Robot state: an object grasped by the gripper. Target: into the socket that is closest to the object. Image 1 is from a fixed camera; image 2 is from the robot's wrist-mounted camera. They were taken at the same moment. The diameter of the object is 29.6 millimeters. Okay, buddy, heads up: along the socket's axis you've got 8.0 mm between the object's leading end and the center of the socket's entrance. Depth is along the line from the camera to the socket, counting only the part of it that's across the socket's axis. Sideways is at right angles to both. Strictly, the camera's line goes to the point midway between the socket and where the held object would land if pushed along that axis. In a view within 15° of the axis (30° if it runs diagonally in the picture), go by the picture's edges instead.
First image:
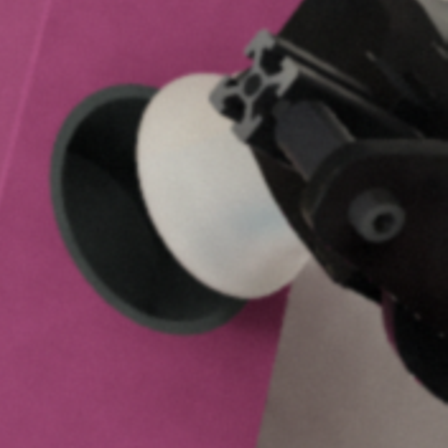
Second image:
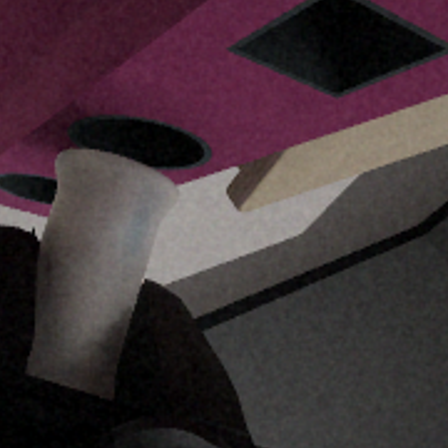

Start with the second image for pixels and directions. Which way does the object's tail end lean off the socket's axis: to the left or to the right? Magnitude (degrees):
left, 7 deg
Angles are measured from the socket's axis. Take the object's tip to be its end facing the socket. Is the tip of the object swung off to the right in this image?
Yes.
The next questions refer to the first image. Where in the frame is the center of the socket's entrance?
(158, 208)
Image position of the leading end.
(218, 188)
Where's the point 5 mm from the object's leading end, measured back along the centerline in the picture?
(247, 176)
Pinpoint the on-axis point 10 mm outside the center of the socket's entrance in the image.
(206, 183)
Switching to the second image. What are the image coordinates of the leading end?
(118, 175)
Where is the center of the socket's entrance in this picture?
(139, 145)
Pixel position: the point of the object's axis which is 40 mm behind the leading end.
(65, 341)
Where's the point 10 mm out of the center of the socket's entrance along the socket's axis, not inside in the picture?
(132, 186)
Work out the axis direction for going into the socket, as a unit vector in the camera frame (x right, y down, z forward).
[0.16, -0.97, 0.19]
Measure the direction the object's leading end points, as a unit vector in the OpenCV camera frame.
[0.29, -0.94, 0.19]
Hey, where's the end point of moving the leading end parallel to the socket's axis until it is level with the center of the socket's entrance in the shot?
(124, 143)
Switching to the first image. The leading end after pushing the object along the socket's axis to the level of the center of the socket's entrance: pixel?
(180, 208)
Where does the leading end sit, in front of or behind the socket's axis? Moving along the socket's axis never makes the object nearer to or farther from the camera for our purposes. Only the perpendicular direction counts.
behind
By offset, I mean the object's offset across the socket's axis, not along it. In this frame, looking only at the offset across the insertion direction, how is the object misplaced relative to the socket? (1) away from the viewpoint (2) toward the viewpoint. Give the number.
1
